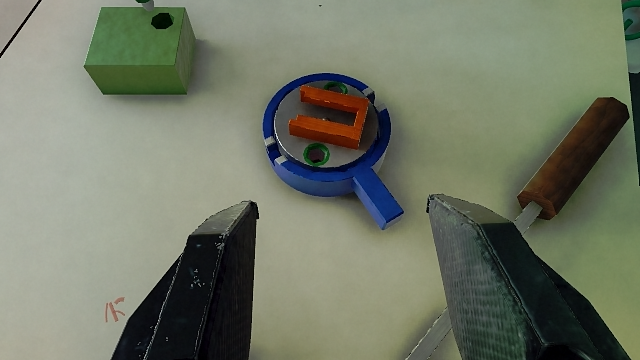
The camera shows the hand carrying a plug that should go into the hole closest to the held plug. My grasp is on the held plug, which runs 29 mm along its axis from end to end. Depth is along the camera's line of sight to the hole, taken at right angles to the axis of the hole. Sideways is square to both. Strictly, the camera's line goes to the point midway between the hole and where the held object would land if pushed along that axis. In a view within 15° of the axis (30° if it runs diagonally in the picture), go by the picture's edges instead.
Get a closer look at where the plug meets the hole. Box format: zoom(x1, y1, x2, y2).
zoom(100, 0, 200, 100)
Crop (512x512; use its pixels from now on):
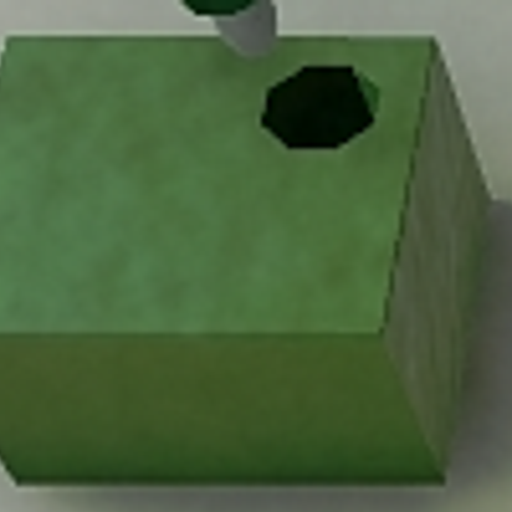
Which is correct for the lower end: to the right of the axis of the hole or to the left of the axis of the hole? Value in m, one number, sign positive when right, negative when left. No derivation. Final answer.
-0.0038
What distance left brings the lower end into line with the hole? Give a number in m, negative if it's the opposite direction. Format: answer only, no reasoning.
-0.0038
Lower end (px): (257, 43)
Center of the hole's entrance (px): (320, 107)
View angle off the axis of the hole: 49 degrees
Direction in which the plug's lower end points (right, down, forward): [0.03, 0.41, 0.91]
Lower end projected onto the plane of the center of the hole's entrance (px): (290, 120)
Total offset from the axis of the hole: 0.0038 m
